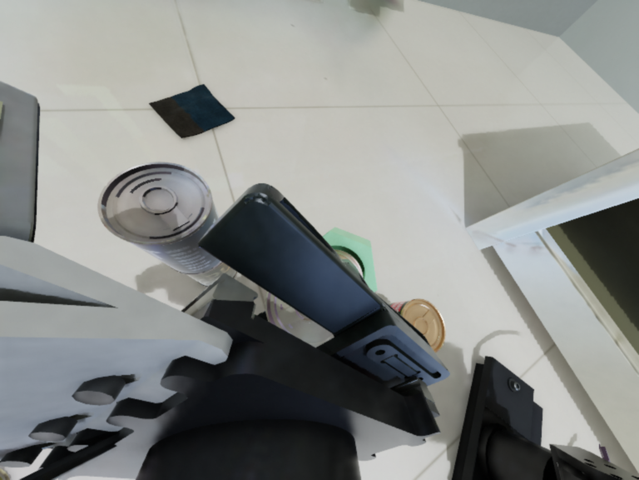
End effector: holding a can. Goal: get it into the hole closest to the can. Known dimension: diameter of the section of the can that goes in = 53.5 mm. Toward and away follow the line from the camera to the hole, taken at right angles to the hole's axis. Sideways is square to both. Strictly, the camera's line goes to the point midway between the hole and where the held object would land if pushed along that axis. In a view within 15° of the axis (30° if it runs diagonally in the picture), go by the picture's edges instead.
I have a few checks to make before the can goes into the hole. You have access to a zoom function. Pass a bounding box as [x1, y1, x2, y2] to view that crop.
[270, 210, 390, 330]
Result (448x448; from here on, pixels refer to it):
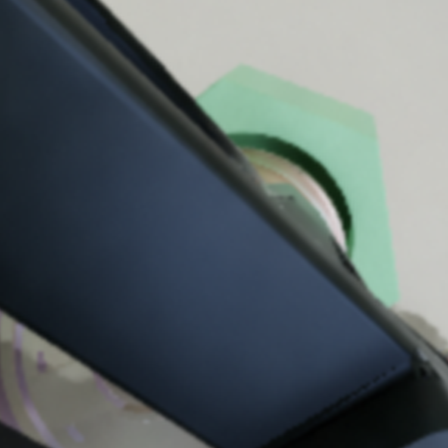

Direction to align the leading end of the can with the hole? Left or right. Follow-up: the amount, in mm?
0 mm

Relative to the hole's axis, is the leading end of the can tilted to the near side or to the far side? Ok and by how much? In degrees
Far side, 2°

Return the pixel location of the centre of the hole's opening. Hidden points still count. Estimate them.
(247, 234)

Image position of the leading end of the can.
(242, 248)

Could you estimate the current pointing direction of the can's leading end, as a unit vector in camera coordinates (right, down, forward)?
[0.31, -0.08, 0.95]

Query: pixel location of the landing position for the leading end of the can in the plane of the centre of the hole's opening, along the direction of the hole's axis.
(249, 233)
